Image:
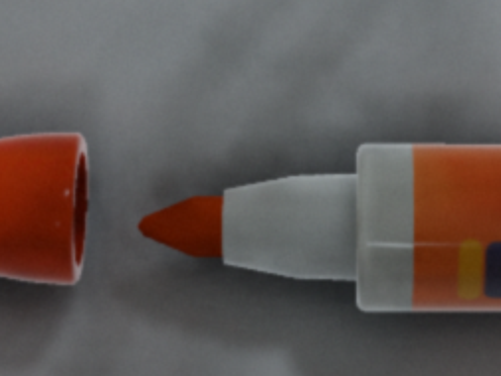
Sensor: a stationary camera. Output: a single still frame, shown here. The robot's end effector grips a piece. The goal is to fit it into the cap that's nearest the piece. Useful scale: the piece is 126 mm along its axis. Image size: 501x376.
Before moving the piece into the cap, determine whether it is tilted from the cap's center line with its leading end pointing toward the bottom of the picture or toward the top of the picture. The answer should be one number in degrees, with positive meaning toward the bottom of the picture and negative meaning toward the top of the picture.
1

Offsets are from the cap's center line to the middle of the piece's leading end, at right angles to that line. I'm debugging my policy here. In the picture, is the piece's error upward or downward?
Downward

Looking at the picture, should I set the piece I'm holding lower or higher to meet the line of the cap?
higher

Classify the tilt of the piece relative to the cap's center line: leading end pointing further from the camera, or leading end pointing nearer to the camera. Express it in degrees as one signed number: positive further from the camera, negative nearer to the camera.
1
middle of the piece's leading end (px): (136, 226)
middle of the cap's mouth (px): (80, 208)
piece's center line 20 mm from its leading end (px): (340, 226)
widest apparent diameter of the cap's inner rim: 114 px
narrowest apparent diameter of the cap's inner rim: 12 px
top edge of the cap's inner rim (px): (82, 151)
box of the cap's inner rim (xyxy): [73, 152, 86, 265]
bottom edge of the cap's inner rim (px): (77, 266)
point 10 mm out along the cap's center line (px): (182, 211)
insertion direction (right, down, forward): [-1.00, -0.03, -0.02]
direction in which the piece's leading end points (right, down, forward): [-1.00, 0.00, 0.00]
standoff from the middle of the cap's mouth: 6 mm
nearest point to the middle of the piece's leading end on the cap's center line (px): (136, 210)
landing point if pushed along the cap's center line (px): (80, 224)
